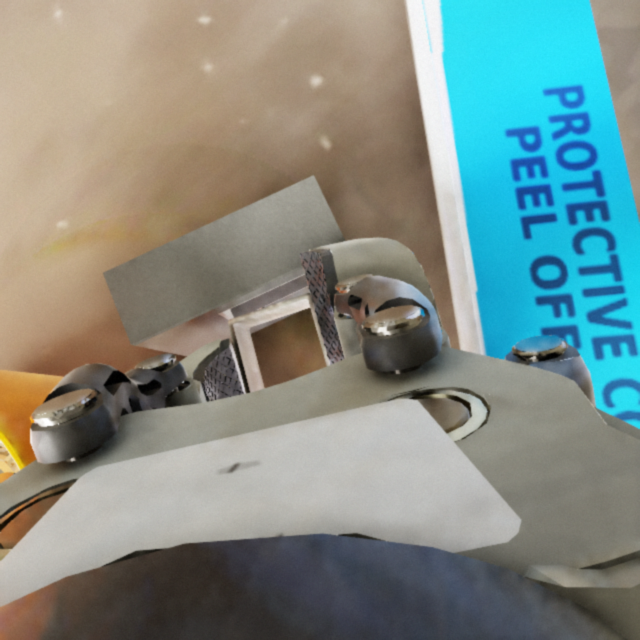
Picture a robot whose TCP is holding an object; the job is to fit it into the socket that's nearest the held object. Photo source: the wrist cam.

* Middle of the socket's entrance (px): (270, 297)
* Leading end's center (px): (275, 309)
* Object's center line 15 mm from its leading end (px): (289, 358)
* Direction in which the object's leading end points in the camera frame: [-0.28, -0.94, 0.17]
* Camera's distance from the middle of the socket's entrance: 15.1 cm
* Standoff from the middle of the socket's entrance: 4.0 mm
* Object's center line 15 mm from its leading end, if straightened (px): (296, 356)

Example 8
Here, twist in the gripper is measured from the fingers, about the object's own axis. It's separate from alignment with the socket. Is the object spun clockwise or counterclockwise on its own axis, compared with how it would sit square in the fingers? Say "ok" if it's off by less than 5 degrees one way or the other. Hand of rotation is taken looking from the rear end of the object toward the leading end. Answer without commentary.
Counterclockwise

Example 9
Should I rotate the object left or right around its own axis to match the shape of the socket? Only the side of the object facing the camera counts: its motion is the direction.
Right

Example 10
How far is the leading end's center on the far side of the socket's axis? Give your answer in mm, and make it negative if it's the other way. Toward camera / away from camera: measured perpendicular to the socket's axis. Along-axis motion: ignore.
-0.2

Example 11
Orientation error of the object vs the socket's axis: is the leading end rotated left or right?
Right

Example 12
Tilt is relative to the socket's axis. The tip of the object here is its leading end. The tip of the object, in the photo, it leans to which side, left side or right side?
right
